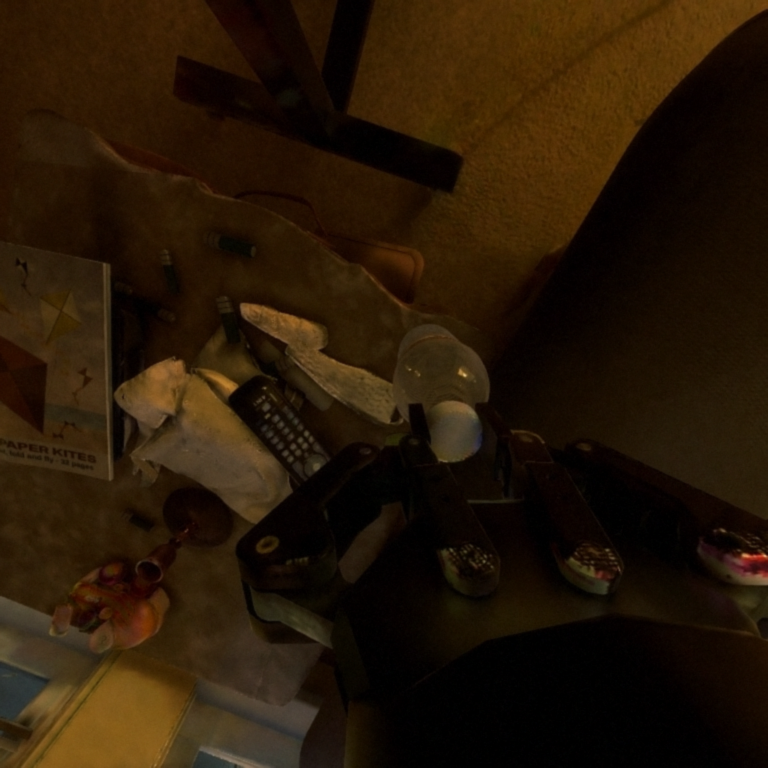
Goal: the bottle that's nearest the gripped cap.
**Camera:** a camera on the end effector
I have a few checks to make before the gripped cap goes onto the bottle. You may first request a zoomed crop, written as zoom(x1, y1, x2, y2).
zoom(390, 370, 500, 480)
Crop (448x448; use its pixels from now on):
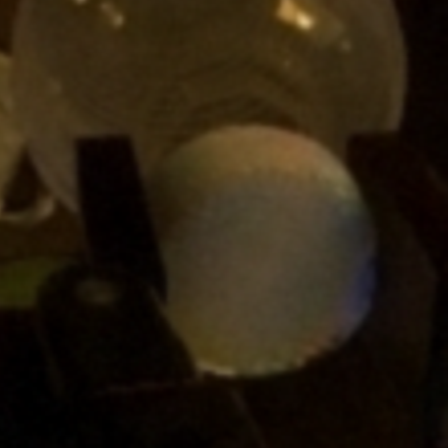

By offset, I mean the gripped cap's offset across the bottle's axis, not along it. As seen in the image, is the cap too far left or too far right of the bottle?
Too far left

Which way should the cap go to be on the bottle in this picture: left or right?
right

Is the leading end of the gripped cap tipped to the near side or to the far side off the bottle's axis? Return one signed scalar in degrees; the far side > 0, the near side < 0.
-8.9

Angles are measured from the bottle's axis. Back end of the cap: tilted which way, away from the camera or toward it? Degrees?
Away from the camera, 8.9°

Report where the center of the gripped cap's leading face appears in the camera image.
[243, 231]

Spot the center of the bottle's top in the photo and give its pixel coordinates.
[237, 166]

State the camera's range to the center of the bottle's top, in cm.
19.2 cm

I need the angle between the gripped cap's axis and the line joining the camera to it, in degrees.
32.2°

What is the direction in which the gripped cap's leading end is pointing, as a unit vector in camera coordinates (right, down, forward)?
[0.00, -0.40, 0.92]

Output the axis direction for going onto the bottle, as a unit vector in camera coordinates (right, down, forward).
[0.06, -0.26, 0.96]

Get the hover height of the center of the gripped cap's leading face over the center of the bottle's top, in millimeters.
20.0 mm

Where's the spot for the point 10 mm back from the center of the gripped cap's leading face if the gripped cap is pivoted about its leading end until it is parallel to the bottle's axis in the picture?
[253, 265]
